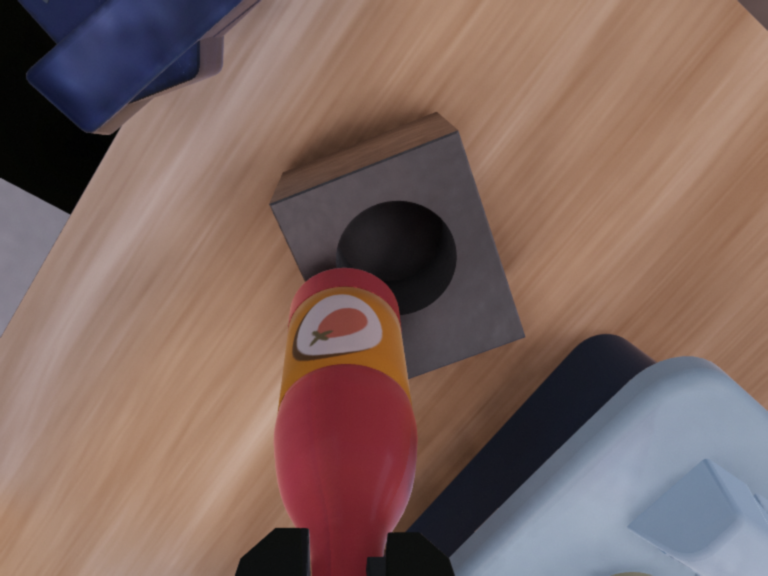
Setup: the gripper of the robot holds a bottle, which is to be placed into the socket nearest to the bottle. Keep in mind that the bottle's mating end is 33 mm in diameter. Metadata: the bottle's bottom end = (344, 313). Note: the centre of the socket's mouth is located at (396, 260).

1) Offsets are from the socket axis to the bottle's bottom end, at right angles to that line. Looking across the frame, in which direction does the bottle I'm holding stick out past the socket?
To the left.

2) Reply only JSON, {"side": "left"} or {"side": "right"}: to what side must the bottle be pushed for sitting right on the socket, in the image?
{"side": "right"}

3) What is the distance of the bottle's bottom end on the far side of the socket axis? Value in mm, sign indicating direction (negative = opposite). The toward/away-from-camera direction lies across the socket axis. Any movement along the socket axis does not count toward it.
13.9

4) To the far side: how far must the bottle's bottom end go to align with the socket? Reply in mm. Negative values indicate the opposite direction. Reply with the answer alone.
-13.9

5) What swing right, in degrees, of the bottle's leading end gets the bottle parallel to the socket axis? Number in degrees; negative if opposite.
-0.8

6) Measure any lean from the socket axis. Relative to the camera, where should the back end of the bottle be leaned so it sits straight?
Toward the camera

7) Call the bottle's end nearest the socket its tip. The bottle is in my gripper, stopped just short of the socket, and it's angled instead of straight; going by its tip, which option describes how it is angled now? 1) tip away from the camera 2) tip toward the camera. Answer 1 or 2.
2
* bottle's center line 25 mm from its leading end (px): (344, 362)
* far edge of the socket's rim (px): (401, 315)
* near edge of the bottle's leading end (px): (338, 265)
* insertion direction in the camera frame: [-0.06, -0.37, 0.93]
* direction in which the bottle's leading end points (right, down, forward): [-0.06, -0.50, 0.86]
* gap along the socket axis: 4.0 mm
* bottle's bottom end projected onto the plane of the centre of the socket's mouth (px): (344, 307)
